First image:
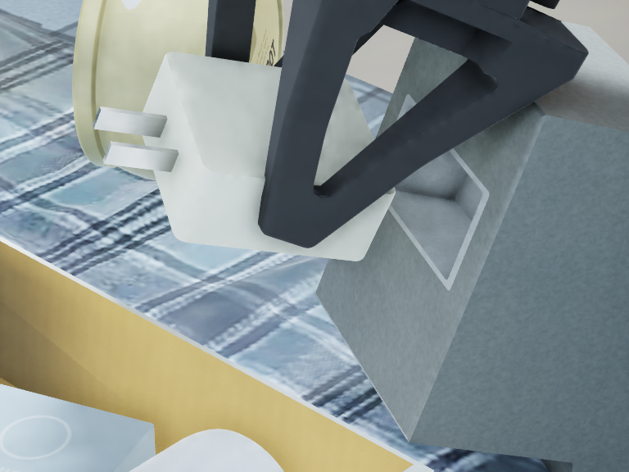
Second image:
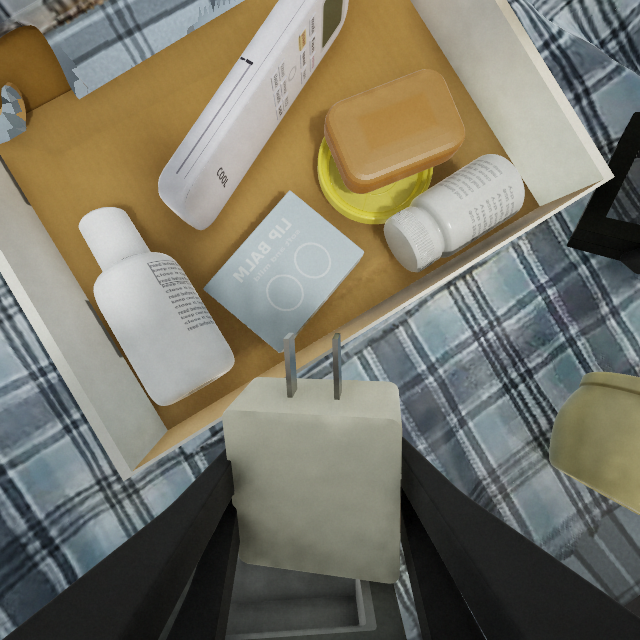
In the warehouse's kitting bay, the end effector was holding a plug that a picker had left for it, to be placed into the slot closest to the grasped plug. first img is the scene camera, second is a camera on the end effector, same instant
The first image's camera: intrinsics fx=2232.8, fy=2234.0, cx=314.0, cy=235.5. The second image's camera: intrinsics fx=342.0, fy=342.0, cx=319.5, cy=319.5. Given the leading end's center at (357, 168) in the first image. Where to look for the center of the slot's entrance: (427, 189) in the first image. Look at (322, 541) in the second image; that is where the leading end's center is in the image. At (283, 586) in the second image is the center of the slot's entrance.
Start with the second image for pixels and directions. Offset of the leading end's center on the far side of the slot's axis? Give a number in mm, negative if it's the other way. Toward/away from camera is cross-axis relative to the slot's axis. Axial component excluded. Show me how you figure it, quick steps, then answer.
The second image: leading end at (322, 541), slot at (283, 586)
The first image: leading end at (357, 168), slot at (427, 189)
Let g be the gap along the axis, d the offset away from the second image's camera, and s the offset to the right in the second image
s ≈ 12.9 mm
In the second image it looks 8.7 mm out along the axis: 0.59 g + 0.8 d - 0.07 s = 8.7
In the first image it looks 17.6 mm out along the axis: 0.88 g + 0.16 d + 0.45 s = 17.6
Solving: g = 13.0 mm, d = 2.4 mm
So: 2.4
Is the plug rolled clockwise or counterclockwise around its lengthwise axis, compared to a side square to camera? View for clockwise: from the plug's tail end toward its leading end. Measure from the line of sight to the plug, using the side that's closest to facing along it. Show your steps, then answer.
Across its leading end, its midline runs from (253, 533) to (396, 550)
Square to the camera, that would run from (249, 546) to (394, 537)
So it's rolled about 12° clockwise
So: clockwise
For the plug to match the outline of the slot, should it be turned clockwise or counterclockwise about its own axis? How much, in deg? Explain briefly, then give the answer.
Across its leading end, its midline runs from (253, 533) to (396, 550)
Matched to the slot, that would run from (249, 546) to (394, 537)
So it's rolled about 12° clockwise
So: 12° counterclockwise
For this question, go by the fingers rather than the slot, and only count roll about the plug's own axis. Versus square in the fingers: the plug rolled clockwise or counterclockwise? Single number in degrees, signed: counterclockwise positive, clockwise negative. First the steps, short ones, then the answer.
Across its leading end, its midline runs from (253, 533) to (396, 550)
Square in the fingers, that would run from (249, 545) to (394, 538)
So it's rolled about 11° clockwise
So: -11
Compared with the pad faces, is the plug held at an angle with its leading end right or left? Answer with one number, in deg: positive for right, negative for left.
0
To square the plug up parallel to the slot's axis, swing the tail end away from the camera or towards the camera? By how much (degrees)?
3° towards
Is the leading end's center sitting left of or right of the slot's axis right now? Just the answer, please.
right
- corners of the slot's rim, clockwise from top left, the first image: (409, 102), (483, 193), (446, 281), (376, 186)
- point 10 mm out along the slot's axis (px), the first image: (391, 182)
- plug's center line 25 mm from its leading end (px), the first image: (263, 156)
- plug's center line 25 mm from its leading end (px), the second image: (318, 470)
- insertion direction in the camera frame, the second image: [0.04, 0.96, 0.28]
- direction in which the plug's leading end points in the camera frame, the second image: [0.04, 0.97, 0.23]
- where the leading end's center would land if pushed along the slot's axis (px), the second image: (323, 573)
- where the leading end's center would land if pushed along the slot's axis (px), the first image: (404, 176)
